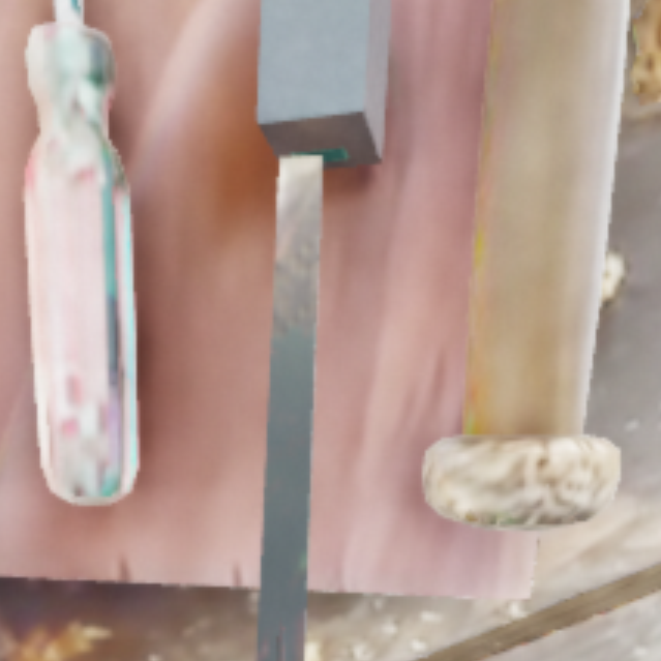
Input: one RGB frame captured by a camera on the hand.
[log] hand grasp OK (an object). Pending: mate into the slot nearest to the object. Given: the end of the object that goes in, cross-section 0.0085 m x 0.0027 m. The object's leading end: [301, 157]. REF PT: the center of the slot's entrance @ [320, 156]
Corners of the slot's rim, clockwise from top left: [295, 154], [341, 148], [345, 158], [300, 163]
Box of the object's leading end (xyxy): [280, 155, 322, 160]
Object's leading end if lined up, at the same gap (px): [319, 177]
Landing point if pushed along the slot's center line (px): [302, 135]
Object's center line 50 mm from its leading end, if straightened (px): [289, 416]
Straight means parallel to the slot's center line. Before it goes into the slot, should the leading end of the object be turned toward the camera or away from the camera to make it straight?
toward
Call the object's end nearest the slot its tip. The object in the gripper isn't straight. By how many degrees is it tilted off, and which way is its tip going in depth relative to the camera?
19°, tip away from the camera
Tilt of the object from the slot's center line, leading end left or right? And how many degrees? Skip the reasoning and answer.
0°
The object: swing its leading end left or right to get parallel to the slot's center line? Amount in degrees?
0°
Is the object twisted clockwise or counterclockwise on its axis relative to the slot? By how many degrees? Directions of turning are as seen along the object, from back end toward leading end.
Hard to tell from this view: probably between 30° clockwise and 4° counterclockwise. A closer look or another angle would help.
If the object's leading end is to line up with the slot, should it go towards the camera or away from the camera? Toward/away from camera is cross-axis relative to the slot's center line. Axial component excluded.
Away
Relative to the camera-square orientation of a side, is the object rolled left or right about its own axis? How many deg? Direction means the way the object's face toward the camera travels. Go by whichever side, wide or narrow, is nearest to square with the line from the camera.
Unclear from this view: probably between 15° left and 20° right. I'd look again from closer, or from another side.
